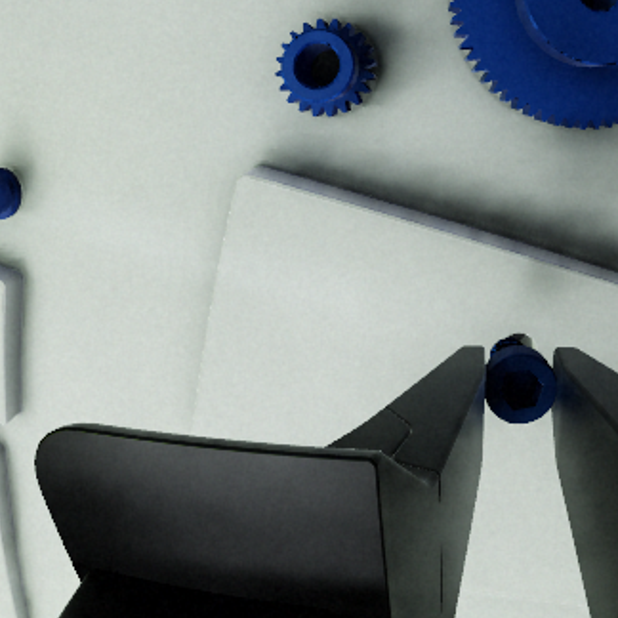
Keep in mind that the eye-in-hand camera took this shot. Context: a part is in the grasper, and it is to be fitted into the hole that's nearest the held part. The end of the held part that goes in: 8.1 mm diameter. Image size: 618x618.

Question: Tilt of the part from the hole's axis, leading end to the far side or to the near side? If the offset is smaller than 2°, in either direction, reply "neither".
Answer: far side
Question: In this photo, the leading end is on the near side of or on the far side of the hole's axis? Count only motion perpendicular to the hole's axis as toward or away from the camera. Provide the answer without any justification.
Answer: near side
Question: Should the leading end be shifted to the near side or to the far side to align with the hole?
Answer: far side
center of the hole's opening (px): (518, 350)
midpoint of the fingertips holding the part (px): (516, 374)
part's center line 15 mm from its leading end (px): (514, 371)
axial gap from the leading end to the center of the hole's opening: 15.8 mm
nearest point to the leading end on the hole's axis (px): (528, 379)
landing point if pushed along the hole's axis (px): (499, 328)
